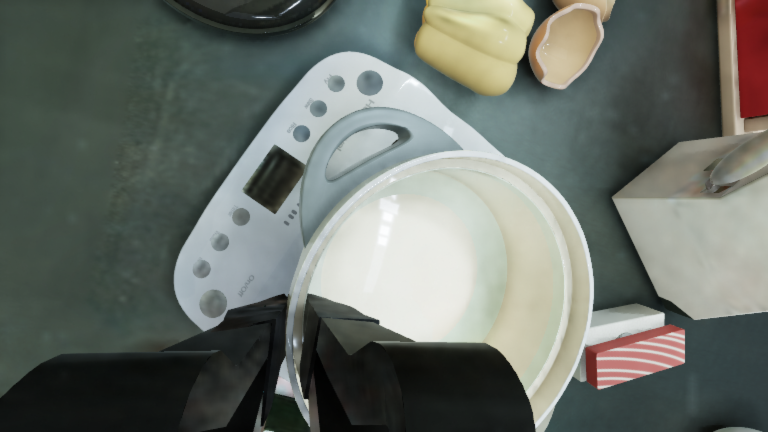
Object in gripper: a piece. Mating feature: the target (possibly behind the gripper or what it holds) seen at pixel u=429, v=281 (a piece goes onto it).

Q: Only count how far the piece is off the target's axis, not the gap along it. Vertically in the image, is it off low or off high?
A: High
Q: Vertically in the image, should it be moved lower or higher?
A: Lower
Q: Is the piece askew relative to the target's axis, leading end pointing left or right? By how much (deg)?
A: 3 degrees left
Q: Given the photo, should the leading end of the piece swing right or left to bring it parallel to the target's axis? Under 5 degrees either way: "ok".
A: ok
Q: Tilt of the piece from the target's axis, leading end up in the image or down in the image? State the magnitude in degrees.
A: 2 degrees up
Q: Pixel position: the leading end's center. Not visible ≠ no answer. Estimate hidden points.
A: (403, 275)
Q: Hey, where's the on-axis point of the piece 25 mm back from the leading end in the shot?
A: (424, 292)
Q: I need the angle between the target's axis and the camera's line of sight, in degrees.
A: 27
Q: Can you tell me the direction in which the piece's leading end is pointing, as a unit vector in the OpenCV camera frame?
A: [-0.30, -0.11, 0.95]
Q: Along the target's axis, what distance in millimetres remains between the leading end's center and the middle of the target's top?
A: 4.2 mm
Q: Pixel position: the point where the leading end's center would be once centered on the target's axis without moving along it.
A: (433, 283)
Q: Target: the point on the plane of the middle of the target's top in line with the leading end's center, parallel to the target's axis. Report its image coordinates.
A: (400, 273)
